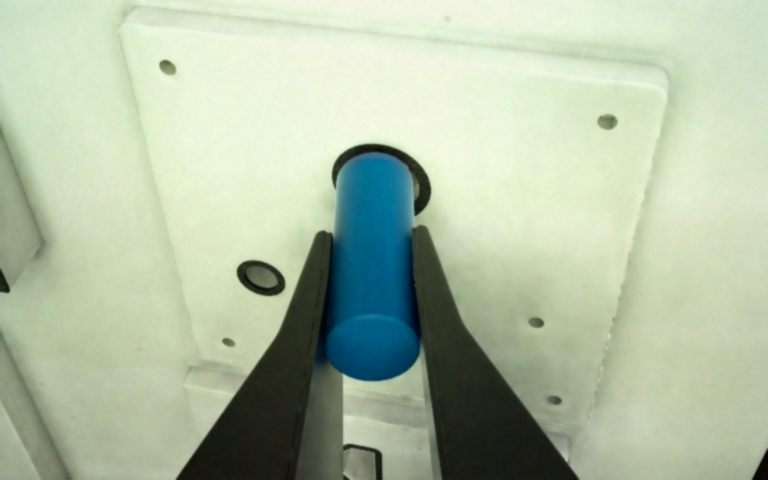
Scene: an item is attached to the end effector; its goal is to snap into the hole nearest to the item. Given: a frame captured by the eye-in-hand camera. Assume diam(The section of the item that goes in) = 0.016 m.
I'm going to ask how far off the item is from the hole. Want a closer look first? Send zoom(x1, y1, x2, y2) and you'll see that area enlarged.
zoom(190, 50, 590, 450)
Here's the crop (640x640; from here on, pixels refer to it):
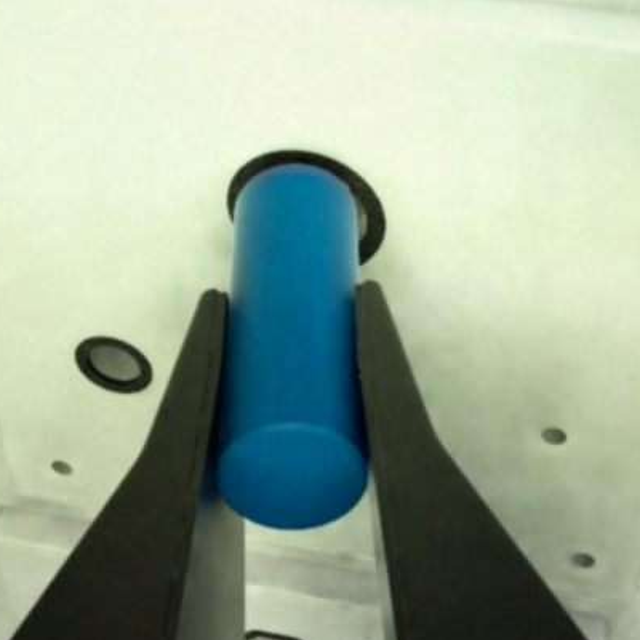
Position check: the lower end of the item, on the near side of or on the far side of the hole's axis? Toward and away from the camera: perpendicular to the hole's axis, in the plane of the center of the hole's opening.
near side
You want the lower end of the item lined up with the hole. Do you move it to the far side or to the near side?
far side
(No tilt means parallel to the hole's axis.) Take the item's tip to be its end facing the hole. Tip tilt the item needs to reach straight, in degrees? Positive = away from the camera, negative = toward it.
-9.5°
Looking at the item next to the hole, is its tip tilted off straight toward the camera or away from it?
Its tip is tilted off away from the camera.
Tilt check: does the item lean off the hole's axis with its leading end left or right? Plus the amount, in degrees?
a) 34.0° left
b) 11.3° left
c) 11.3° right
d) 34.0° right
b
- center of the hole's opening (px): [305, 215]
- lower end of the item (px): [295, 212]
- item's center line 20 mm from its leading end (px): [294, 308]
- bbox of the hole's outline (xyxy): [246, 165, 367, 261]
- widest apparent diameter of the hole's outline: 125 px
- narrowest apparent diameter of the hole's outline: 91 px
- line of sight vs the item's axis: 35.1°
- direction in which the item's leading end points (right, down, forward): [0.00, -0.63, 0.78]
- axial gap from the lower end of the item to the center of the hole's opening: 6.7 mm
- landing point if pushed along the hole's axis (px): [307, 180]
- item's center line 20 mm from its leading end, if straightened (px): [256, 318]
